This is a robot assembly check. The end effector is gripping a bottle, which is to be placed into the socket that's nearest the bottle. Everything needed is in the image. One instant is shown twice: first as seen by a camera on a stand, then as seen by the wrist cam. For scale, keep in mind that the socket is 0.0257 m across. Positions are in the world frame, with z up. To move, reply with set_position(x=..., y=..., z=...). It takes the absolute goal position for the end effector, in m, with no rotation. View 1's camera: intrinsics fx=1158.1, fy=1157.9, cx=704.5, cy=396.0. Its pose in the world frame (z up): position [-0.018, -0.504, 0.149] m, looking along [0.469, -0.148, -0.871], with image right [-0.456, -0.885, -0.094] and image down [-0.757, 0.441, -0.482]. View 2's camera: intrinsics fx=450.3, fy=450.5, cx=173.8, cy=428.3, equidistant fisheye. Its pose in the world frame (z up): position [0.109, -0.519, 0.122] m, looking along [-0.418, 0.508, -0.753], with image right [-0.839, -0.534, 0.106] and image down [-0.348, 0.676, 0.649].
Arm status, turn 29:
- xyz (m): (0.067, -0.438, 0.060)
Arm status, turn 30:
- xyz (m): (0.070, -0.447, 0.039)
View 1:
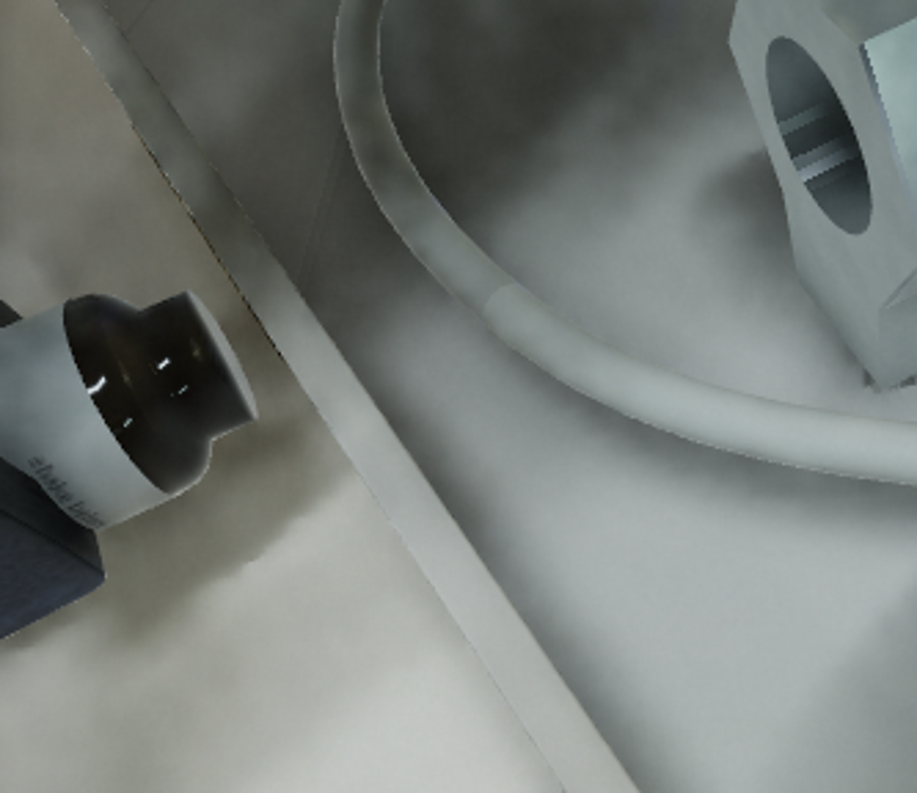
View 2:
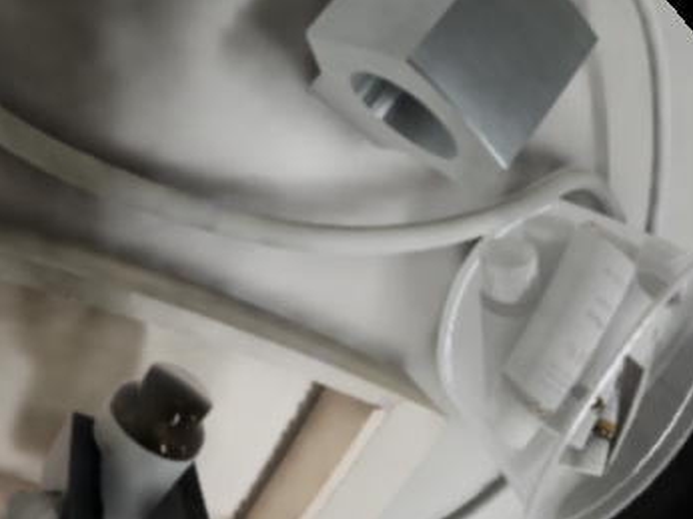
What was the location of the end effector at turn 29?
(0.067, -0.438, 0.060)
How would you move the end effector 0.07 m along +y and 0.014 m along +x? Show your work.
Now at (0.070, -0.447, 0.039)
Move by (0.014, 0.070, 0.000)
x: 0.070 + 0.014 = 0.084
y: -0.447 + 0.070 = -0.377
z: 0.039 + 0.000 = 0.039
Answer: set_position(x=0.084, y=-0.377, z=0.039)
